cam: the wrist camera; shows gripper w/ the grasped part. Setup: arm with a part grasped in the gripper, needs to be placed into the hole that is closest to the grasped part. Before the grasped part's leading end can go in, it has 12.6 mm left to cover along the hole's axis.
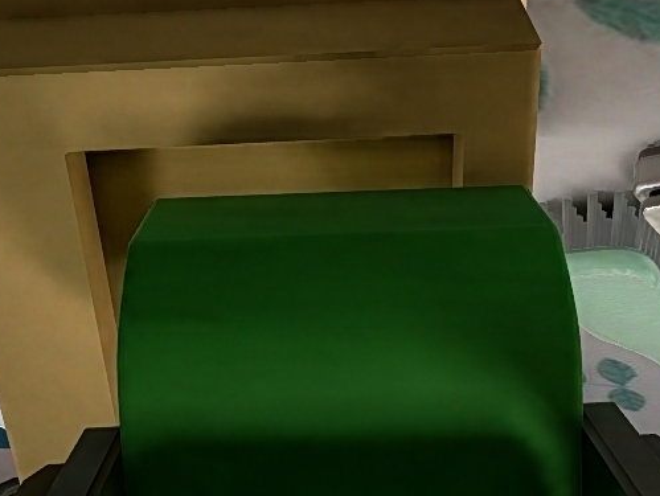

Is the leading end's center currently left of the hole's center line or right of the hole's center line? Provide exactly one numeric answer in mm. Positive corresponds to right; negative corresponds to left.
12
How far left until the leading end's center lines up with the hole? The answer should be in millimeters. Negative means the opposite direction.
12
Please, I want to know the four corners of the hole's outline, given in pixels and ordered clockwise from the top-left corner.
(63,152), (464,132), (456,428), (119,443)
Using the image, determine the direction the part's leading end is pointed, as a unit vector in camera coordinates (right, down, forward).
[0.00, -0.18, 0.98]
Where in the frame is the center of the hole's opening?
(276,301)
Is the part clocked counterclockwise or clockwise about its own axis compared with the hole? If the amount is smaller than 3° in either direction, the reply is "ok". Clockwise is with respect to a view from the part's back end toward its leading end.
ok
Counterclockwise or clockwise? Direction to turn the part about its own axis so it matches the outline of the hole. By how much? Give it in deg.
counterclockwise, 1°
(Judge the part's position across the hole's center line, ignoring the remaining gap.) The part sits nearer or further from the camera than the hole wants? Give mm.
Further, 4 mm.
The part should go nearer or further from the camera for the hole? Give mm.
Nearer, 4 mm.
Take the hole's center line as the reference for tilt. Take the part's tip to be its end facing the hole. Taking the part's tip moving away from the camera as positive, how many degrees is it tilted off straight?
18°
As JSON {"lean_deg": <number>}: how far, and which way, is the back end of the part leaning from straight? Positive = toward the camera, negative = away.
{"lean_deg": 18}
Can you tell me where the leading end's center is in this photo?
(346,367)
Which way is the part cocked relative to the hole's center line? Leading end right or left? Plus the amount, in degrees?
right, 1°
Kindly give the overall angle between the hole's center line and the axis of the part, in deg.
18°
